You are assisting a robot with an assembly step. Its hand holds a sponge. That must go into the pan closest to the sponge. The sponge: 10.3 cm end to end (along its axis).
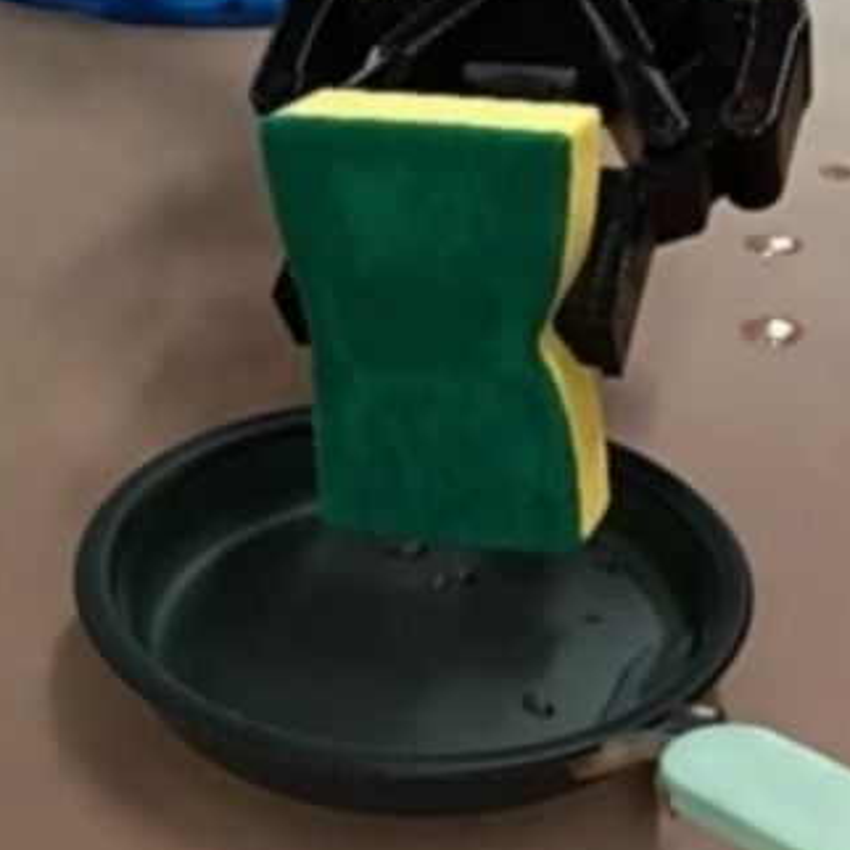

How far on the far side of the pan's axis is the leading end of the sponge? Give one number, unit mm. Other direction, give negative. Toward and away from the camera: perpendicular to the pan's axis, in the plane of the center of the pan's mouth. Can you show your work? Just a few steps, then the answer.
Bottom at x=450, y=520, pan at x=428, y=551
Gap along the axis ≈ 3.4 mm
Pushed straight in, it lands at x=450, y=531
Its miss has a component of 20.3 px farther from the camera
Scale that way ≈ 2.13 px/mm
Offset = 20.3 / 2.13 = 9.5 mm
=> 9.5
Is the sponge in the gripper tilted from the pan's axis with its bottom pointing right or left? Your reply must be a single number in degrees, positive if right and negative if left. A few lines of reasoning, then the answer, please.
Bottom at x=450, y=520
50 mm back along its center line: x=435, y=336
If it were straight, that would be at x=458, y=340
The difference has a component of 22.8 px left
At about 4.28 px/mm, that's 22.8 / 4.28 = 5.3 mm
Its upper end leans asin(5.3 / 50) = 6° that way, so its bottom points right
=> 6
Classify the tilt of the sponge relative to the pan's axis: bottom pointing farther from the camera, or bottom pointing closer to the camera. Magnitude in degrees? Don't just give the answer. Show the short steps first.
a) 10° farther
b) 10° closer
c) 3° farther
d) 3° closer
Bottom at x=450, y=520
50 mm back along its center line: x=435, y=336
If it were straight, that would be at x=458, y=340
The difference has a component of 4.3 px farther from the camera
At about 1.82 px/mm, that's 4.3 / 1.82 = 2.4 mm
Its upper end leans asin(2.4 / 50) = 3° that way, so its bottom points closer to the camera
=> d
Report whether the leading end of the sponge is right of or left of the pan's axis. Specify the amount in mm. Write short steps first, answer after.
Bottom at x=450, y=520, pan at x=428, y=551
Gap along the axis ≈ 3.4 mm
Pushed straight in, it lands at x=450, y=531
Its miss has a component of 21.0 px right
Scale that way ≈ 3.97 px/mm
Offset = 21.0 / 3.97 = 5.3 mm
=> 5.3 mm right
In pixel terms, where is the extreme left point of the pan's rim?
x=107, y=537
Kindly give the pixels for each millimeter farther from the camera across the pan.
2.2
